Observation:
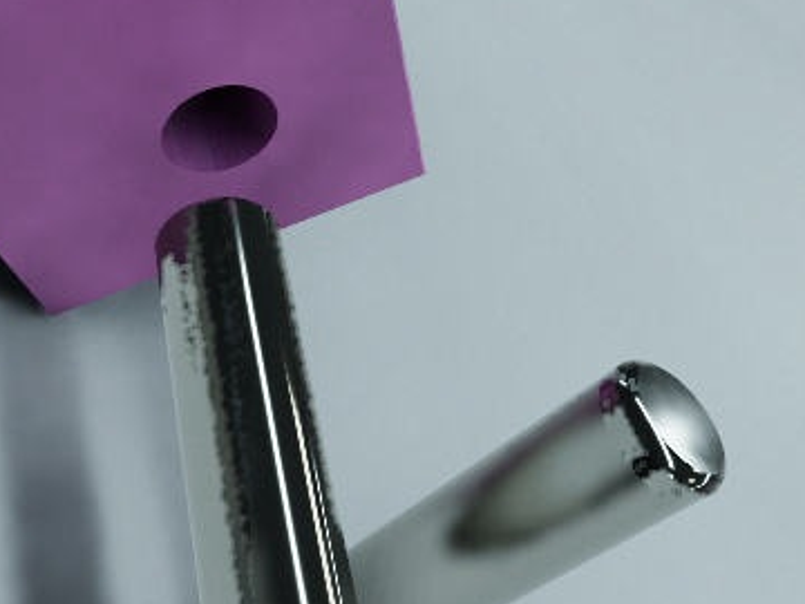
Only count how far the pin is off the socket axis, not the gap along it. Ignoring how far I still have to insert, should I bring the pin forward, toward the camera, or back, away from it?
I should bring it back.

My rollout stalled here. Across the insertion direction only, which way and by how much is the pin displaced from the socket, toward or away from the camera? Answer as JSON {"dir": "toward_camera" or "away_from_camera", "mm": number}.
{"dir": "toward_camera", "mm": 4.6}

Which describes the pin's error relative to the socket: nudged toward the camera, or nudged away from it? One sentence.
It's nudged toward the camera.

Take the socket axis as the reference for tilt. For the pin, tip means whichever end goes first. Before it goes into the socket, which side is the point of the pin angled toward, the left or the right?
It's angled toward the right.

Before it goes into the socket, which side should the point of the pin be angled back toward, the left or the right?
It should be angled back toward the left.

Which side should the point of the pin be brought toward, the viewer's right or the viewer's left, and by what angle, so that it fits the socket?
The viewer's left, 6°

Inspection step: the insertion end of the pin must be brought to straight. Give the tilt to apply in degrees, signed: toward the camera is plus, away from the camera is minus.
3°

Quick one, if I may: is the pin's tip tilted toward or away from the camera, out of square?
Away

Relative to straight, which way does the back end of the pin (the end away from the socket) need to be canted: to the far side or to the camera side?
Far side

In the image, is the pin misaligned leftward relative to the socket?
Yes

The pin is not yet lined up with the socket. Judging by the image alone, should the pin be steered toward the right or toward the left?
Toward the right

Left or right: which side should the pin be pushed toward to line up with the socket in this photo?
right
